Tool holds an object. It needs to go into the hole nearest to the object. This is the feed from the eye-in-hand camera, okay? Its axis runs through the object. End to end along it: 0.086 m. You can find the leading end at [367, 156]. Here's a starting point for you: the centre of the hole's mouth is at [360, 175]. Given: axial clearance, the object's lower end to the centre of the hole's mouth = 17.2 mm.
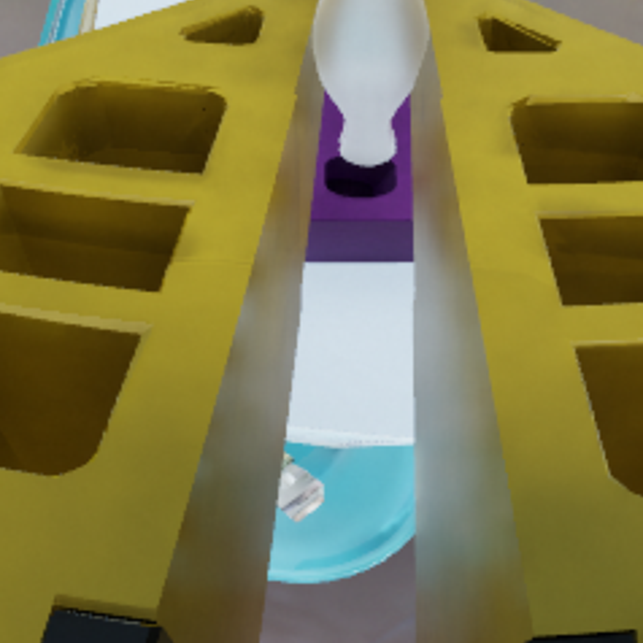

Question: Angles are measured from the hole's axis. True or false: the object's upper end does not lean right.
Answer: true
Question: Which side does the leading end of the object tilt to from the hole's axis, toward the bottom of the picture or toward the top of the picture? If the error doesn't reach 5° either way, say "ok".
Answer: ok
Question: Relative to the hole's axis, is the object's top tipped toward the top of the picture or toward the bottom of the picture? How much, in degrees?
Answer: down, 1°
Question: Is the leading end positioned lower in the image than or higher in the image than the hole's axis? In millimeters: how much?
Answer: lower, 1.7 mm
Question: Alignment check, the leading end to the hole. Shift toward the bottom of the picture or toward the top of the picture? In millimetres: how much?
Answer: up, 1.7 mm
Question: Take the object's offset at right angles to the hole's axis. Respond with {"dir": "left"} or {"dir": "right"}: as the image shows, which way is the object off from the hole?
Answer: {"dir": "left"}
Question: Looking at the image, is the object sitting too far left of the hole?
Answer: Yes
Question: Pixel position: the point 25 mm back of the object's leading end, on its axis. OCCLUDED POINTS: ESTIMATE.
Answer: [368, 96]
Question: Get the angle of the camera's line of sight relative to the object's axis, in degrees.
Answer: 14°
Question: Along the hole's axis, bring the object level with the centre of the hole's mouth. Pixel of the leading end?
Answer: [342, 187]
